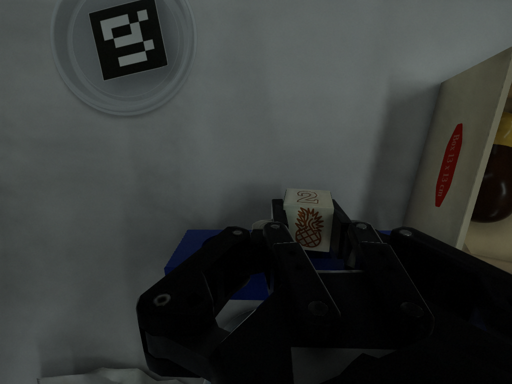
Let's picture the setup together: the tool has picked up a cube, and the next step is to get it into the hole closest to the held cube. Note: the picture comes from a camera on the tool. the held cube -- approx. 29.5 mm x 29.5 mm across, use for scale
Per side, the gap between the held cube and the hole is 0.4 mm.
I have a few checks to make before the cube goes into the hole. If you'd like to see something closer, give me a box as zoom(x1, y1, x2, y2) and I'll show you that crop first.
zoom(230, 160, 350, 280)
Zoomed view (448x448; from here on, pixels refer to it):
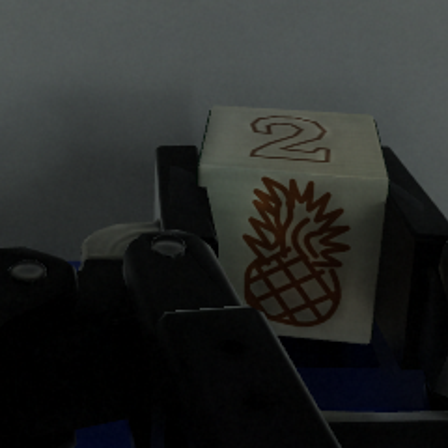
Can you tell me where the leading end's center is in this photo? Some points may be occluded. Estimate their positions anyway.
(280, 291)
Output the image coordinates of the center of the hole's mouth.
(278, 318)
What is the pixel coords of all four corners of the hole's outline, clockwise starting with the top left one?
(191, 276), (345, 277), (381, 368), (199, 366)
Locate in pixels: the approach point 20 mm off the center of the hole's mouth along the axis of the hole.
(283, 220)
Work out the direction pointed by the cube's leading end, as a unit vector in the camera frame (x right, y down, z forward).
[0.00, 0.94, 0.35]
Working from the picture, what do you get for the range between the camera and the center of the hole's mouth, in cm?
18.3 cm
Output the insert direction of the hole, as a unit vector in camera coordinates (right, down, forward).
[0.02, 0.94, 0.35]
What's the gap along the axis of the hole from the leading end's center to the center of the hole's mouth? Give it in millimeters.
7.1 mm
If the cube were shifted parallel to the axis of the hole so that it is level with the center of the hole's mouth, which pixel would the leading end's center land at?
(278, 325)
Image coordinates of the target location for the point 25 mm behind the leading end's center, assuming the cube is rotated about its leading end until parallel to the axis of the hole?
(287, 162)
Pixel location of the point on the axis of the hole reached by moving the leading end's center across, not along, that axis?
(279, 284)
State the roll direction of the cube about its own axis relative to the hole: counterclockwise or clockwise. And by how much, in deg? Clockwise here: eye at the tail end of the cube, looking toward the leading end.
clockwise, 8°
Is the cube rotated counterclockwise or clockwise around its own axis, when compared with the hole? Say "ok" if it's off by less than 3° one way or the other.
clockwise
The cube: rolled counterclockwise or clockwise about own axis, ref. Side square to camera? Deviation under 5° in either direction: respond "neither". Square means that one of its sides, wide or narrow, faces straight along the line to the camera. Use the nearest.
neither
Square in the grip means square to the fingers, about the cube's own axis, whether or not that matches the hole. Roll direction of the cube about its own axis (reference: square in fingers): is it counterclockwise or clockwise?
clockwise
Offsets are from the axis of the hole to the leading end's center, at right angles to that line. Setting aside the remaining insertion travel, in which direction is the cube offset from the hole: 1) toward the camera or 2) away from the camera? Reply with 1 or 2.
1
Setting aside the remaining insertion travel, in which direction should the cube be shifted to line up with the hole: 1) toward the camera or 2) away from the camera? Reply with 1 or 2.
2
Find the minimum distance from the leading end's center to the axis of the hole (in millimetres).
2.5 mm
